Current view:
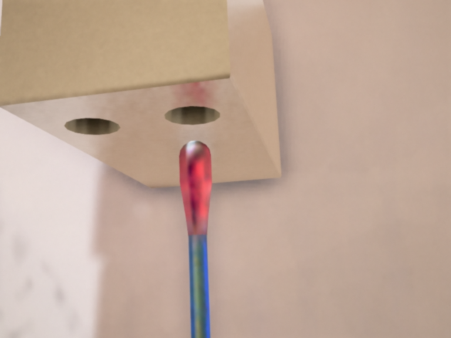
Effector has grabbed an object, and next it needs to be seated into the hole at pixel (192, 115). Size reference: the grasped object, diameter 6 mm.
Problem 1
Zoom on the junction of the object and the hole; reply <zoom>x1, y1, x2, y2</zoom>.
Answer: <zoom>90, 80, 330, 320</zoom>
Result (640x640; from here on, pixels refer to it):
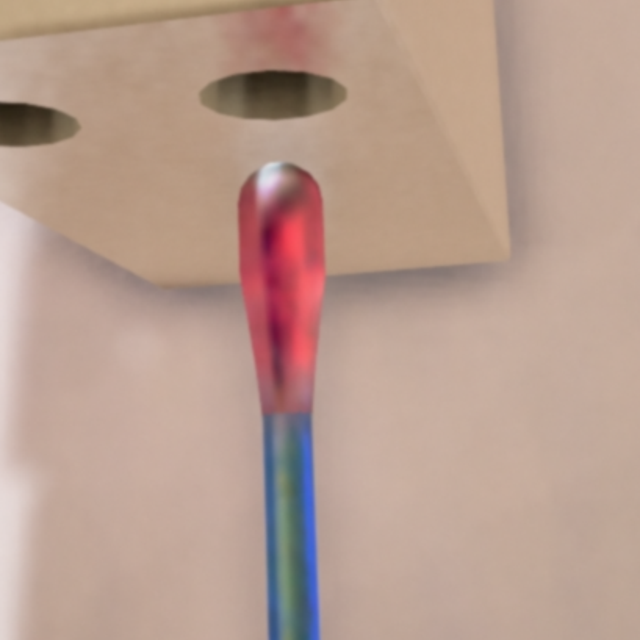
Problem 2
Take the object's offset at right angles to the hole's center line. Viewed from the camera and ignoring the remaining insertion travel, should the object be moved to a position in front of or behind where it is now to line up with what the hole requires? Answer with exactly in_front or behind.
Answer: in_front
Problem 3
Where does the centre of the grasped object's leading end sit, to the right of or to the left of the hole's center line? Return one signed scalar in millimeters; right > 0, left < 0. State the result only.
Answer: 0
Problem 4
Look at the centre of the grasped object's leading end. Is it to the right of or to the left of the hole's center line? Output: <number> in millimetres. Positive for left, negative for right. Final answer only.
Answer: 0
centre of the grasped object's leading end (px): x=279, y=163
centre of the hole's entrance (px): x=273, y=96
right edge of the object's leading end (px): x=315, y=162
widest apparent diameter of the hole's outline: 148 px
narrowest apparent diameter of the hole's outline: 50 px
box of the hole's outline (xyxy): [199, 70, 346, 119]
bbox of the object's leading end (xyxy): [244, 153, 314, 172]
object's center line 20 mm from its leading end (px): x=288, y=449
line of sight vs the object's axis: 74°
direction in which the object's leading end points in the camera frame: [-0.04, -0.98, 0.22]
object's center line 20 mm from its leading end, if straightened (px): x=288, y=449
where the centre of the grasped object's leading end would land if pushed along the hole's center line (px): x=278, y=135
